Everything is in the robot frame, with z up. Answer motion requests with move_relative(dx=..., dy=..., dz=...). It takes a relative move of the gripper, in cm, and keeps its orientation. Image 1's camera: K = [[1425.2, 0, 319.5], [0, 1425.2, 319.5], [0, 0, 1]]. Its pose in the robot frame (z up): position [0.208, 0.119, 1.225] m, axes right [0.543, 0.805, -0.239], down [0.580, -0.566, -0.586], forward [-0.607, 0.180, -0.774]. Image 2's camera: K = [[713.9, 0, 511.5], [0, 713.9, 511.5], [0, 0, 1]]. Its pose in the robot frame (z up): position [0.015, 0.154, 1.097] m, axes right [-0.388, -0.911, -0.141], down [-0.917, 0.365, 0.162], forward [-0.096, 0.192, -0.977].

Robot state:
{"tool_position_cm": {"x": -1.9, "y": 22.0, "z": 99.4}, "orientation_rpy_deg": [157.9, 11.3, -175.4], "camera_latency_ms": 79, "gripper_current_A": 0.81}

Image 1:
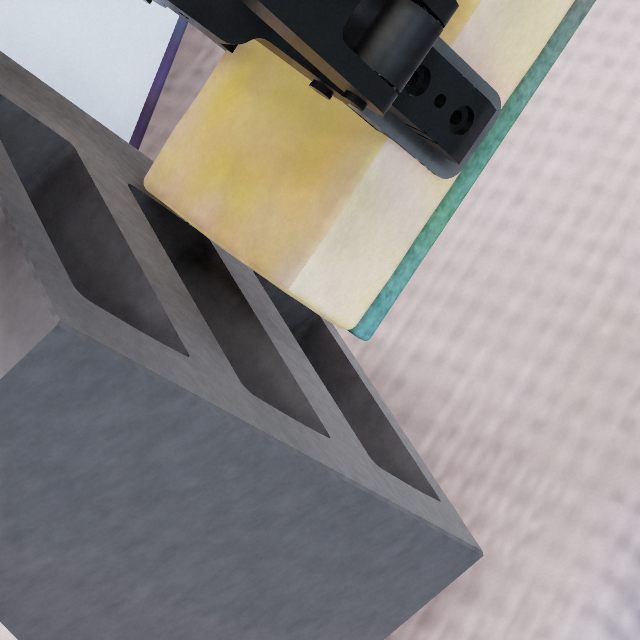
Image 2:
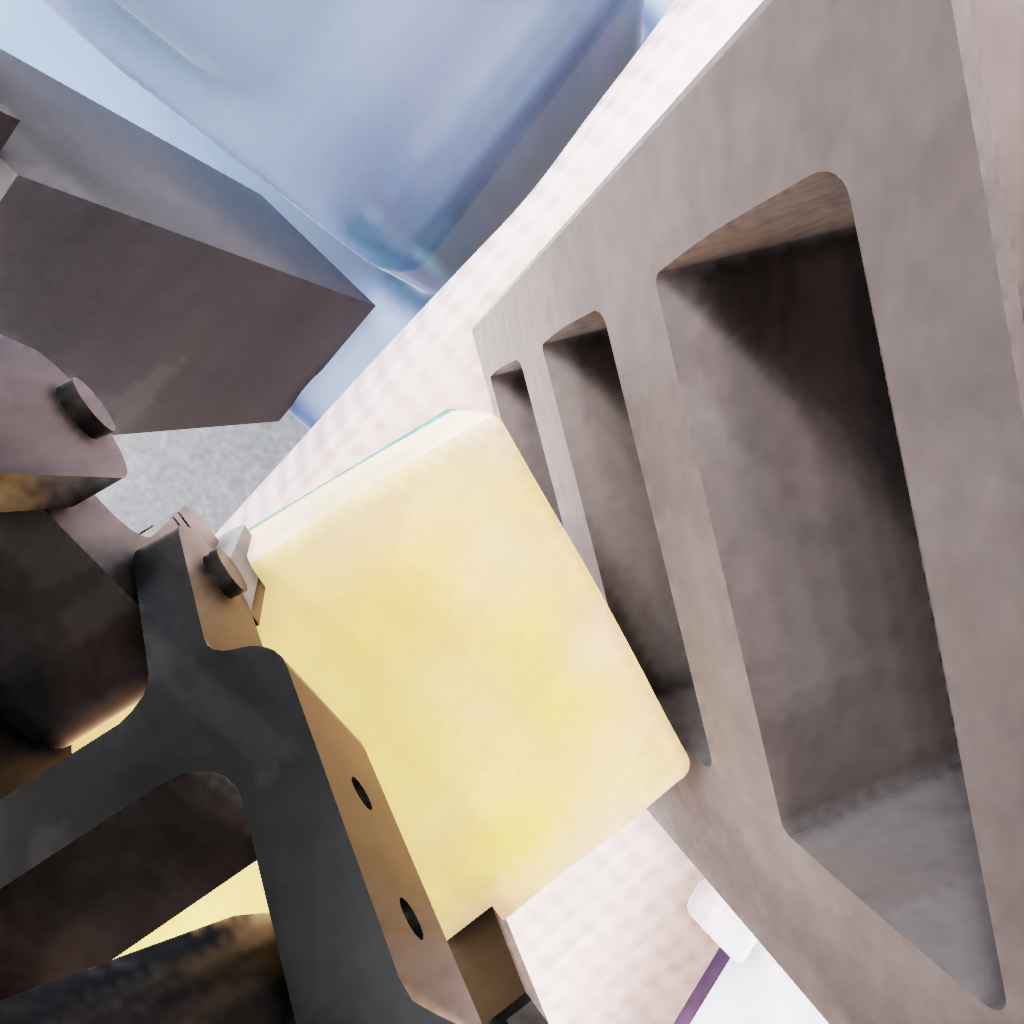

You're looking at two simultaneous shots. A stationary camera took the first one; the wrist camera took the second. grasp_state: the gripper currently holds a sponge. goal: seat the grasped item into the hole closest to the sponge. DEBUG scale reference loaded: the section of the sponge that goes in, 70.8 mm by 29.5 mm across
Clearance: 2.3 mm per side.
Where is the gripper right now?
{"x": -1.9, "y": 22.0, "z": 99.4}
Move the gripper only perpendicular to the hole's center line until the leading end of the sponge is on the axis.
move_relative(dx=0.5, dy=0.0, dz=-0.1)
